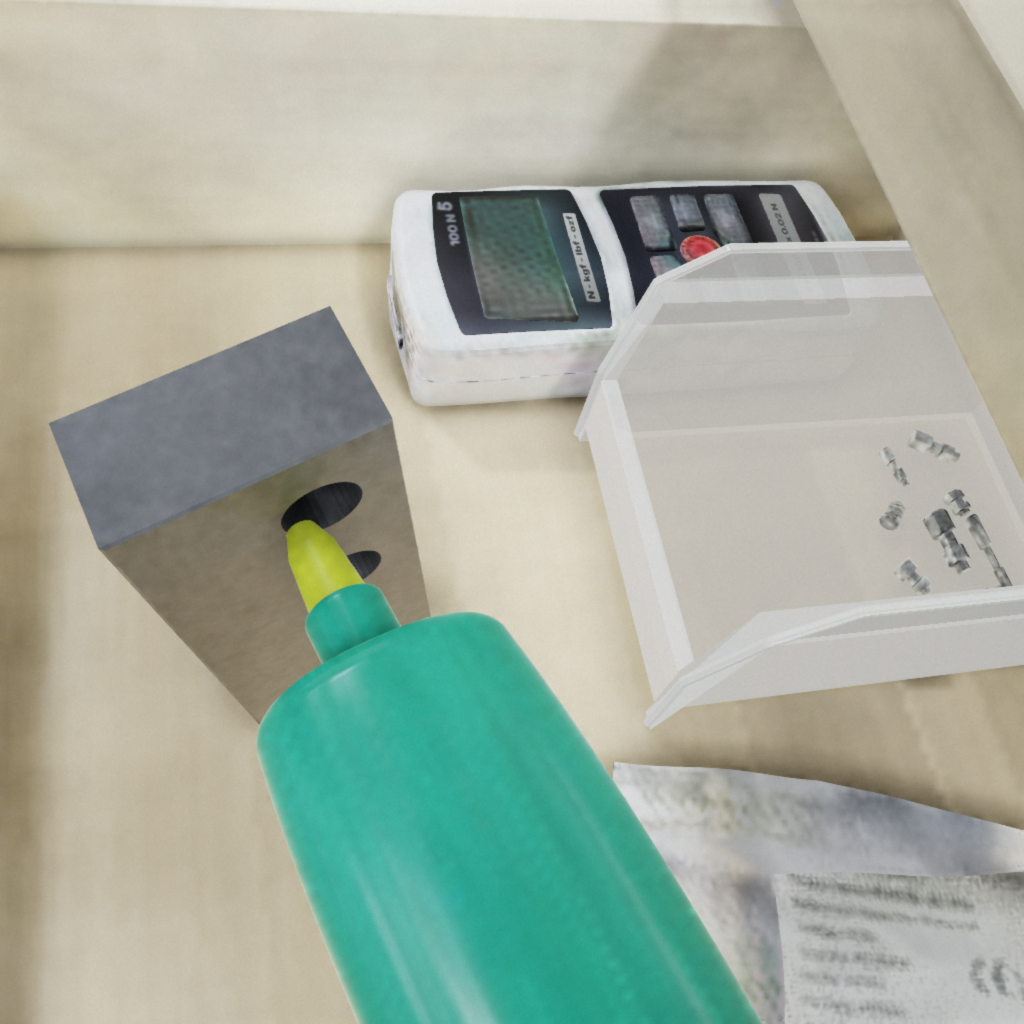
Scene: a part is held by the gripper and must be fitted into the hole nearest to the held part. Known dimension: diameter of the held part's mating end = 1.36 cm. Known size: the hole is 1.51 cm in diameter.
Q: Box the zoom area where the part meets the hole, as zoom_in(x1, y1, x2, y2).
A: zoom_in(90, 350, 480, 740)
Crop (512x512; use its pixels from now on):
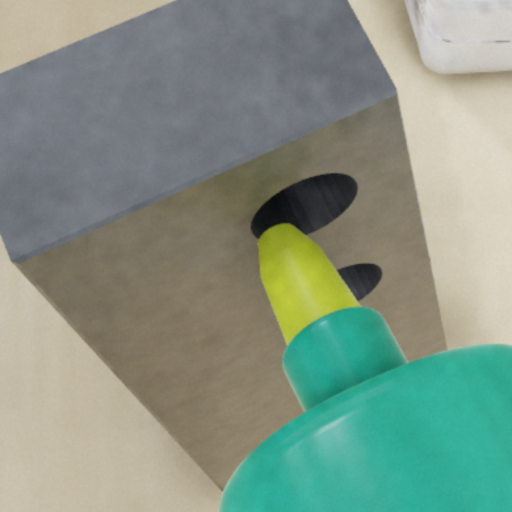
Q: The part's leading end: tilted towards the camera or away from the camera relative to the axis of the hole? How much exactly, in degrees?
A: 5 deg away
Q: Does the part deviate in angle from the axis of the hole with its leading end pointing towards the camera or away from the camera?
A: away
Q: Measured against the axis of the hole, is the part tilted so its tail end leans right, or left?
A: right
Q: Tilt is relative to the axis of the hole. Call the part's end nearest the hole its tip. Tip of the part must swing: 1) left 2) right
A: 2
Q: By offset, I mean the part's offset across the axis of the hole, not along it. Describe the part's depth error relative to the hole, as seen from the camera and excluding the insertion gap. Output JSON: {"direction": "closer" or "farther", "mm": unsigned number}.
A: {"direction": "closer", "mm": 2}
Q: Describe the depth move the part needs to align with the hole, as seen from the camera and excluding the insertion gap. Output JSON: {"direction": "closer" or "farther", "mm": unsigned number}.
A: {"direction": "farther", "mm": 2}
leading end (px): (276,235)
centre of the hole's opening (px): (305,208)
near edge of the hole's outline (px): (293,183)
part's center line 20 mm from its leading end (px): (341,359)
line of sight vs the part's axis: 59 deg
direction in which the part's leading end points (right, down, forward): [-0.49, -0.75, 0.44]
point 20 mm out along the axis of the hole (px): (368,335)
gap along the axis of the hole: 3 mm
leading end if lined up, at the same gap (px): (313,225)
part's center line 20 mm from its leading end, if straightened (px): (340,366)
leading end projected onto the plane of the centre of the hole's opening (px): (267,217)
